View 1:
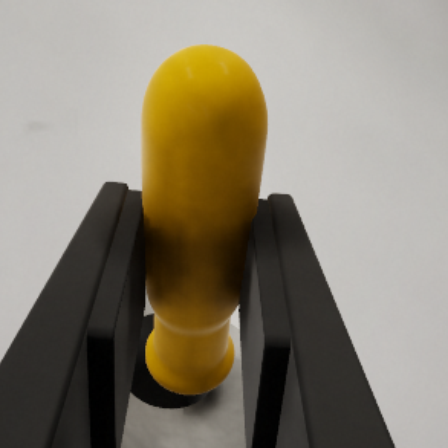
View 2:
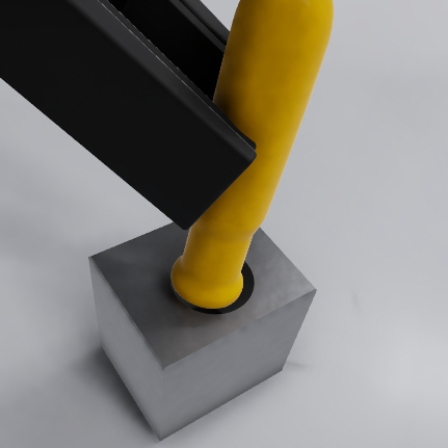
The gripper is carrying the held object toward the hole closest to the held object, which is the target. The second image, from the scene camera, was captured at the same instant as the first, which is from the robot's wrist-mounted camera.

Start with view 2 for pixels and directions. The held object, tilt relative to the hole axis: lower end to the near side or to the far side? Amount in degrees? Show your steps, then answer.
If it were straight, the held object would be seen about 37° from end-on
It's seen about 46° from end-on
Its tail end leans 46 - 37 = 9° to the far side, so its lower end points to the near side
Final answer: 9° to the near side

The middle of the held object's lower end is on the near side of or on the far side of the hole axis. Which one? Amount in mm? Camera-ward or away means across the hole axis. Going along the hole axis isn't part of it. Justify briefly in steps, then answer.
View 2: lower end at [205, 284], hole at [212, 278]
View 1: lower end at [189, 357], hole at [168, 358]
Let g be the gap along the axis, d the offset away from view 2's camera, and s the offset to the right in view 2
s ≈ -1.6 mm
In view 2 it looks -1.7 mm out along the axis: 0.61 g + 0.79 d + 0.01 s = -1.7
In view 1 it looks 2.0 mm out along the axis: 0.47 g - 0.5 d + 0.73 s = 2.0
Solving: g = 2.5 mm, d = -4.0 mm
Final answer: 4.0 mm to the near side

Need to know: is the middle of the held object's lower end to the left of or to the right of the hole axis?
Left

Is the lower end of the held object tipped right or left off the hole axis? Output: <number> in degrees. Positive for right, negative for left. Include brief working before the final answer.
Lower end at [205, 284]
50 mm back along its center line: [257, 111]
If it were straight, that would be at [228, 128]
The difference has a component of 25.6 px right
At about 5.11 px/mm, that's 25.6 / 5.11 = 5.0 mm
Its tail end leans asin(5.0 / 50) = 6° that way, so its lower end points left
Final answer: -6

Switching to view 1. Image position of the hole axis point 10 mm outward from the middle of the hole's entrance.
[177, 337]

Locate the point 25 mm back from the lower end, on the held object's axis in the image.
[194, 292]

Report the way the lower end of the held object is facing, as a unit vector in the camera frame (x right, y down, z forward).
[-0.11, 0.59, 0.80]

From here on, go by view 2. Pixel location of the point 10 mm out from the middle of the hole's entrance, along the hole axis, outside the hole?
[216, 255]

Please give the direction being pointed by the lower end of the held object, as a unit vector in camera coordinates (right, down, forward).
[-0.20, 0.68, 0.71]

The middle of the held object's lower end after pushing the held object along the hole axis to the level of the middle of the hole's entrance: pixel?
[204, 289]

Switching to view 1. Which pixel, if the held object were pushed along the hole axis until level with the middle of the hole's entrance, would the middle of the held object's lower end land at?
[187, 362]
